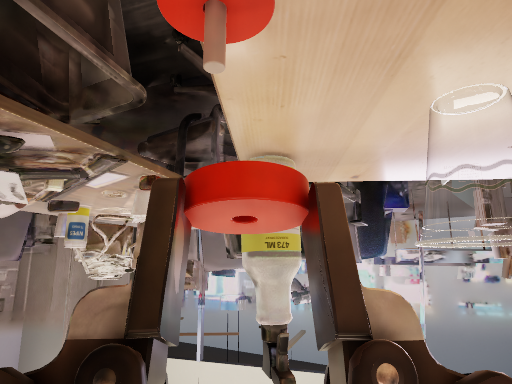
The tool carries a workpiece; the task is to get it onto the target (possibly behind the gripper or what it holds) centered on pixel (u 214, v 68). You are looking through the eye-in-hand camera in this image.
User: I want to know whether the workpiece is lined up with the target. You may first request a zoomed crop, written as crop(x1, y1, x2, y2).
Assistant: crop(150, 30, 380, 260)
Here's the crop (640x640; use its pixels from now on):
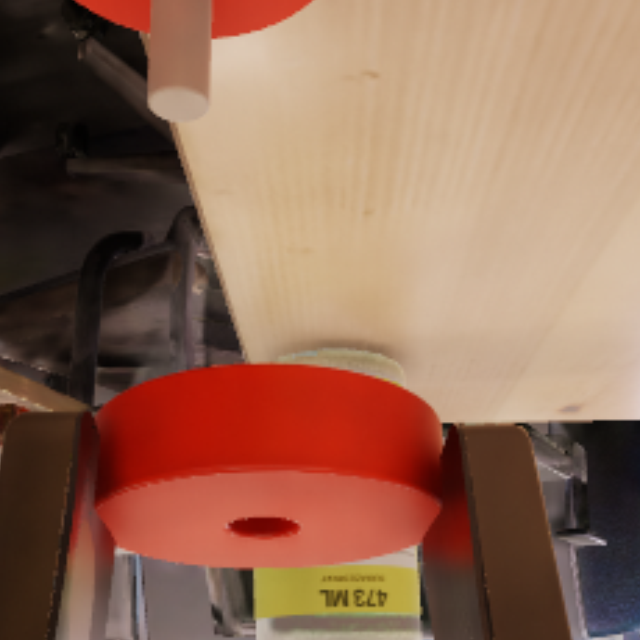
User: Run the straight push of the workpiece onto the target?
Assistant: No. Tilt the workpiece's back end 8.3° further from the camera, pivoting on its leading end. Shift the workpiece 10 mm to the left and 4 mm nearer to the camera. Then push it straight on.
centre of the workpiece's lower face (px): (267, 435)
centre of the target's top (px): (179, 107)
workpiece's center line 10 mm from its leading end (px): (267, 526)
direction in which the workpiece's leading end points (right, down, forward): [-0.02, -0.94, 0.35]
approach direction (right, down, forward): [-0.01, -0.98, 0.21]
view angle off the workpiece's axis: 68.7°
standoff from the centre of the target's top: 36 mm
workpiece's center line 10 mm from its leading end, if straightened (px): (267, 529)
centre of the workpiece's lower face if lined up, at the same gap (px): (172, 425)
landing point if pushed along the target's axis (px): (267, 130)
